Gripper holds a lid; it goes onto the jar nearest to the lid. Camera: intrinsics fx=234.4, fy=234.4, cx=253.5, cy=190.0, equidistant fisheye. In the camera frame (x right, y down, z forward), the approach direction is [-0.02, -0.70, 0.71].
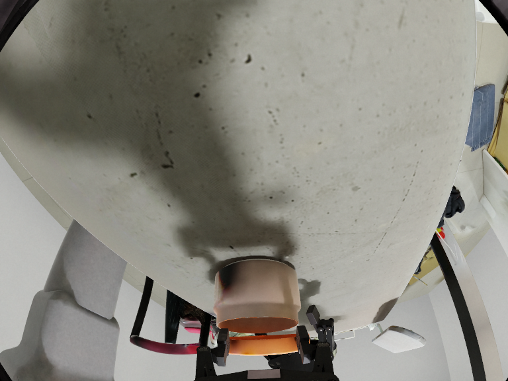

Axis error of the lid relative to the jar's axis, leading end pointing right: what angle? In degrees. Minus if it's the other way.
-0.2
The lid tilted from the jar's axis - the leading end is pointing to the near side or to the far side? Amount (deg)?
Near side, 12.2°
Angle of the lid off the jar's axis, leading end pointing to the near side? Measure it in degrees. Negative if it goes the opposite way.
12.2
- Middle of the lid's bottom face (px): (263, 337)
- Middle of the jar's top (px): (257, 326)
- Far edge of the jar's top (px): (258, 333)
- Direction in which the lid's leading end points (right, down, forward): [-0.03, -0.84, 0.55]
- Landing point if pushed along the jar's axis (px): (263, 326)
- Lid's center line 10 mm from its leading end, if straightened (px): (264, 346)
